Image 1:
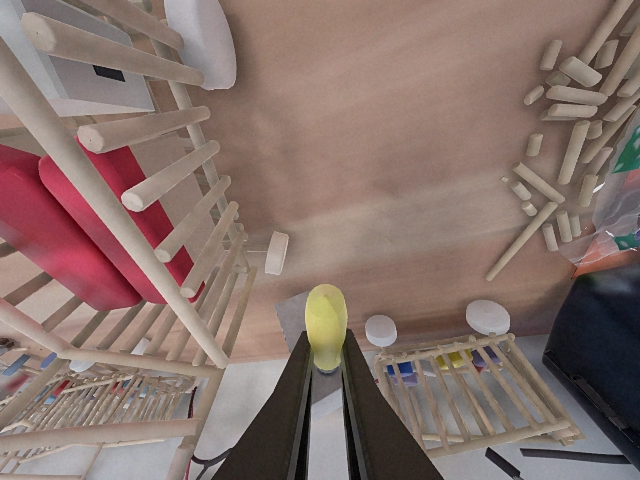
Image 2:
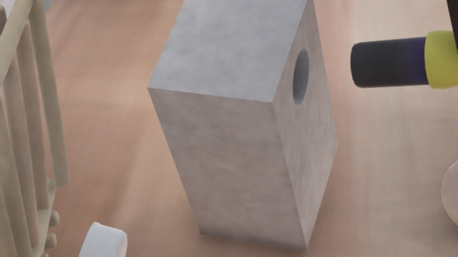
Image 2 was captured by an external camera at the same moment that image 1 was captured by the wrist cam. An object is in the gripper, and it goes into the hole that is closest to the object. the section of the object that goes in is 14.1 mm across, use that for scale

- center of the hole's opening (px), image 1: (327, 361)
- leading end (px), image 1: (327, 360)
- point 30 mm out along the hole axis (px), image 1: (325, 340)
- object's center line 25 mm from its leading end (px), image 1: (326, 350)
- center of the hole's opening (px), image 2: (301, 77)
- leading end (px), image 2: (357, 65)
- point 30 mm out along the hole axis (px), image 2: (397, 87)
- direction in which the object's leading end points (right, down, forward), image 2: [-0.91, 0.05, 0.41]
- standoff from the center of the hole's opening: 17.7 mm
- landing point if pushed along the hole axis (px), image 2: (300, 59)
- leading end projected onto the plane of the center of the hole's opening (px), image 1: (328, 371)
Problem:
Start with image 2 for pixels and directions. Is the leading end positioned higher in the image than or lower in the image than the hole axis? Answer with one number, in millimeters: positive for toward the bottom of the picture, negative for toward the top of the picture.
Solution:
-5.4
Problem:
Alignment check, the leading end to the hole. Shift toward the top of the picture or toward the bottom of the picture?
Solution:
down
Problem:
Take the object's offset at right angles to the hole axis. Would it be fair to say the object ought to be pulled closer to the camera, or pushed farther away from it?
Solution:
pushed
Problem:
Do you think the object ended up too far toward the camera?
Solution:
Yes
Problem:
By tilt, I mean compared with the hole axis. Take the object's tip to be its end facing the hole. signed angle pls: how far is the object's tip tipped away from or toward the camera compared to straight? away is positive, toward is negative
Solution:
+5.8°
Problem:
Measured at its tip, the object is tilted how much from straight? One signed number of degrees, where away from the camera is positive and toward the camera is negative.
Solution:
+5.8°
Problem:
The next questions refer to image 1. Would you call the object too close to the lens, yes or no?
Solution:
Yes
